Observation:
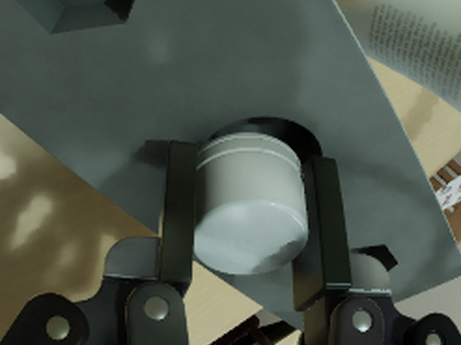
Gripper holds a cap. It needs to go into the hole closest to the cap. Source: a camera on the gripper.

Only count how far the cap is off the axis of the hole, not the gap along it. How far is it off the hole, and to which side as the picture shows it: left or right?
4.9 mm to the left

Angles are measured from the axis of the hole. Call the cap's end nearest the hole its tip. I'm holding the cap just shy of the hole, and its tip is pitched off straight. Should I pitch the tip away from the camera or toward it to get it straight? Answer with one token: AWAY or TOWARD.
TOWARD
